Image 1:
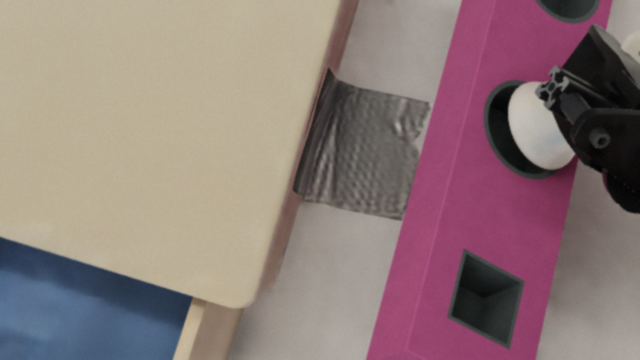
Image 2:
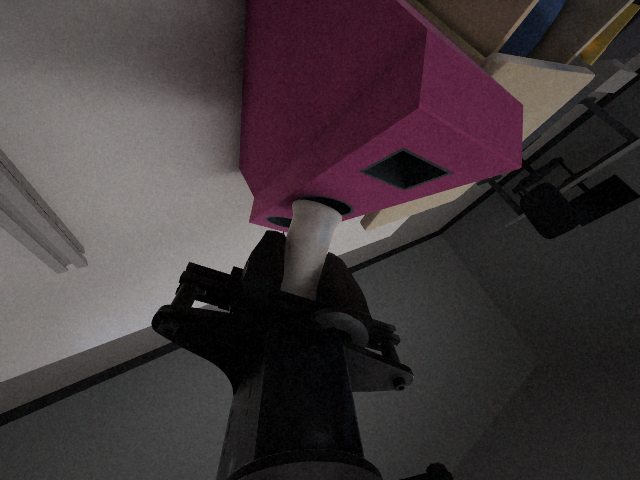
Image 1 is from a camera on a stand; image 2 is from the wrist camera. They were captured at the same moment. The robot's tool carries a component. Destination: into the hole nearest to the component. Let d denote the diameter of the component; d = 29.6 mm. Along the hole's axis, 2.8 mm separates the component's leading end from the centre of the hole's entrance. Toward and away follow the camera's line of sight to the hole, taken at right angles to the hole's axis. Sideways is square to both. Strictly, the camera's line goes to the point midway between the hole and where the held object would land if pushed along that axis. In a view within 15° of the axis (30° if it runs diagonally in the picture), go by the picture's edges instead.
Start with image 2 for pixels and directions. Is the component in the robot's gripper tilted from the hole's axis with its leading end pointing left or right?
right

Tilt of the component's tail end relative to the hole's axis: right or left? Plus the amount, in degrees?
7° left

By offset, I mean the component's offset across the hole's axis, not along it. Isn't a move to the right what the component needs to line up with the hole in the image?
Yes

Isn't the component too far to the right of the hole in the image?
No
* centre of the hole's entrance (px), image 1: x=526, y=129
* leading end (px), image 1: x=540, y=126
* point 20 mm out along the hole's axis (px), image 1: x=564, y=108
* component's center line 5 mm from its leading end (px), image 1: x=551, y=121
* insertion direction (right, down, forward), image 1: [-0.51, 0.30, 0.81]
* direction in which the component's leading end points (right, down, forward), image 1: [-0.61, 0.29, 0.74]
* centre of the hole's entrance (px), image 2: x=324, y=206
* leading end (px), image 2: x=317, y=210
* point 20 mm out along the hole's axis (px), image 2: x=318, y=240
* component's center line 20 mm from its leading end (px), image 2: x=307, y=243
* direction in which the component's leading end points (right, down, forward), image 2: [0.29, -0.94, 0.19]
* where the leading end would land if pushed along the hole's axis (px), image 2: x=318, y=205
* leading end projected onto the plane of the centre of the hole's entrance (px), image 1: x=534, y=129

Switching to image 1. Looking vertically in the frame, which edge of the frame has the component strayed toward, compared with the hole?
The bottom edge

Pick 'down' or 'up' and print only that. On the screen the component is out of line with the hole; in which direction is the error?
down
